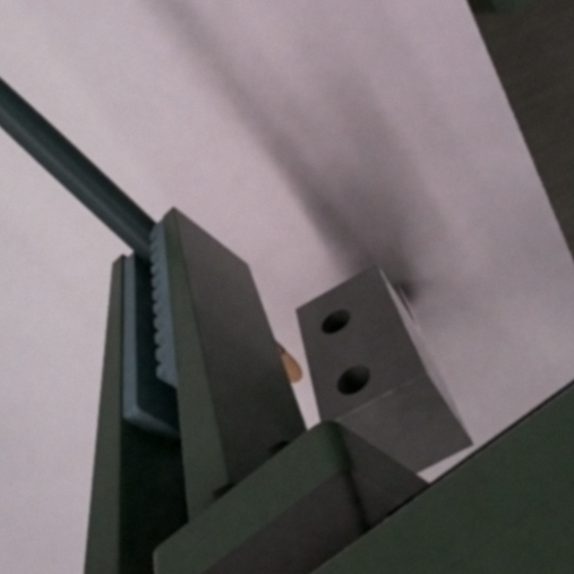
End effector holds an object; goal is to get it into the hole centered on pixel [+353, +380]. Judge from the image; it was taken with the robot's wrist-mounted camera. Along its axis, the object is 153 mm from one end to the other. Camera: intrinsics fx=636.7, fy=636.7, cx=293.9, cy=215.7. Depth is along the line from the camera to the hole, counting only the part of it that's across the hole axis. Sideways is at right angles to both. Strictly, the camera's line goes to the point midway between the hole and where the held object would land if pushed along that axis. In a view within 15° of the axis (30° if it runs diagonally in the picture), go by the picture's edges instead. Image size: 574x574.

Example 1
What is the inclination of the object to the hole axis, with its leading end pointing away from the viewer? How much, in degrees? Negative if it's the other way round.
-13.6
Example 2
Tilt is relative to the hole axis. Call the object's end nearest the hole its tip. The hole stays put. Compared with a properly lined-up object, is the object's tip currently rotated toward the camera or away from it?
The tip is rotated 13.6° toward the camera.
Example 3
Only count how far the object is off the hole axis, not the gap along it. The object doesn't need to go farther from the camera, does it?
Yes, it does.
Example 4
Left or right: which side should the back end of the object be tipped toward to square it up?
Right
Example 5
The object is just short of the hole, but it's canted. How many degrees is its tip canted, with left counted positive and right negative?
-7.4°
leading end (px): (299, 381)
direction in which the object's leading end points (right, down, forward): [0.67, 0.69, 0.26]
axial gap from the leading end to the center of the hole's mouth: 12.2 mm
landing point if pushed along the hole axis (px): (324, 410)
